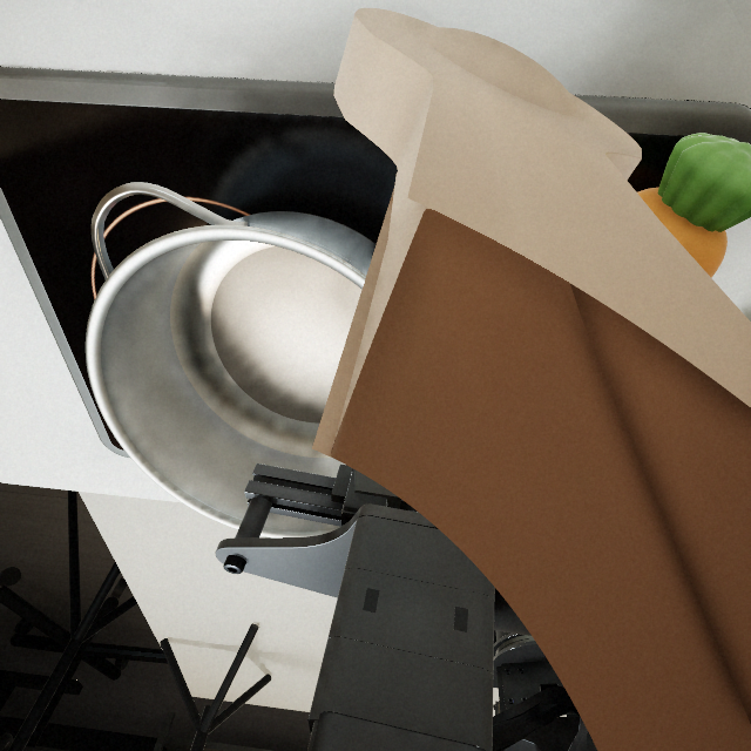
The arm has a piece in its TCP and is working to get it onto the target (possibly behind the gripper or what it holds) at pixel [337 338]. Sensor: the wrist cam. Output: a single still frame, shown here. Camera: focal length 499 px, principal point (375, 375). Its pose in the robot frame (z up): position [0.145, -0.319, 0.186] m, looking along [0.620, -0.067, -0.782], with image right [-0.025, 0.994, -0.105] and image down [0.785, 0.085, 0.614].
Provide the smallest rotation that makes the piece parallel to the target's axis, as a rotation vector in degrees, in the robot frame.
[-4, 7, 0]

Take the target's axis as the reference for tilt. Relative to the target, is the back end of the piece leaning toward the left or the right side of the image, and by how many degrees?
Toward the left side, 6.0 degrees

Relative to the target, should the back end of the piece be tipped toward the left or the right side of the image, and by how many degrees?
Toward the right side, 6.0 degrees

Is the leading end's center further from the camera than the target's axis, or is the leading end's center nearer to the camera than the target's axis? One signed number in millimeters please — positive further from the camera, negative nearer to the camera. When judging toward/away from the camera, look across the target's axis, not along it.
-1.8

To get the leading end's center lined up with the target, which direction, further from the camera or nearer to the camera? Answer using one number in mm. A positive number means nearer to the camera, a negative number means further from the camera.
-1.8

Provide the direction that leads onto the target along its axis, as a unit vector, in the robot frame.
[0.00, 0.00, -1.00]

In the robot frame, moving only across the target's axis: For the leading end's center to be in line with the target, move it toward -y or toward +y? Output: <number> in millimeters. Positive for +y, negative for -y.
11.6

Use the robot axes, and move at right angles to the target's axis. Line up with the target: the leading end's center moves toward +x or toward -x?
+x

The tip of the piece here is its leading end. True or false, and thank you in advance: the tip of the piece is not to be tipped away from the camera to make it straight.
True

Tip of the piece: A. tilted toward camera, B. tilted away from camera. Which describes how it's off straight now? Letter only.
B

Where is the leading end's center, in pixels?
(304, 342)

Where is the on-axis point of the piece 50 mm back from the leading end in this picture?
(261, 409)

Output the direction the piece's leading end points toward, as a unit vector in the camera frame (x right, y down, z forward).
[0.17, -0.50, 0.85]

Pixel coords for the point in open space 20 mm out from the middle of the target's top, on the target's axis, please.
(329, 365)

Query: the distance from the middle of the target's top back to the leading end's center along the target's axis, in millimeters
12.9 mm

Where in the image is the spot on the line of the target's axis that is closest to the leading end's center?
(332, 355)

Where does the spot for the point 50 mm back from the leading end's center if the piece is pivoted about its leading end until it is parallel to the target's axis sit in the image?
(273, 424)

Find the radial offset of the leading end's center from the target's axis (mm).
12.8 mm
